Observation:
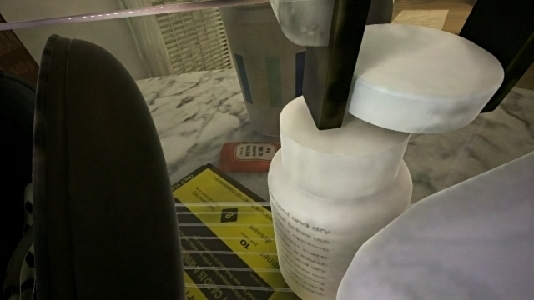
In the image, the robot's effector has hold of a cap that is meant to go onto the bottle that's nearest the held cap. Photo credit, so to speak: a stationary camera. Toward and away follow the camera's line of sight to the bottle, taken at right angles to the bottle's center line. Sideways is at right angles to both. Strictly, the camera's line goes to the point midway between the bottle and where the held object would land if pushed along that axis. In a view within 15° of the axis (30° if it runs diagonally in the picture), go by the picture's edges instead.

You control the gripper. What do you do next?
Tilt the cap's upper end 7.3° left and 6.4° away from the camera, pivoting on its lower end. Move the cap 15.0 mm left and 13.7 mm towards the camera. Then guide it straight on.
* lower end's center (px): [396, 86]
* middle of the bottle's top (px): [342, 115]
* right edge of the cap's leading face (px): [478, 99]
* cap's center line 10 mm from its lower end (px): [408, 57]
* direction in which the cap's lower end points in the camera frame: [0.02, 0.69, 0.73]
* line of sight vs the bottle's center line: 59.4°
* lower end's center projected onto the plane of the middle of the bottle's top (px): [393, 100]
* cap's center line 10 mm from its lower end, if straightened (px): [403, 55]
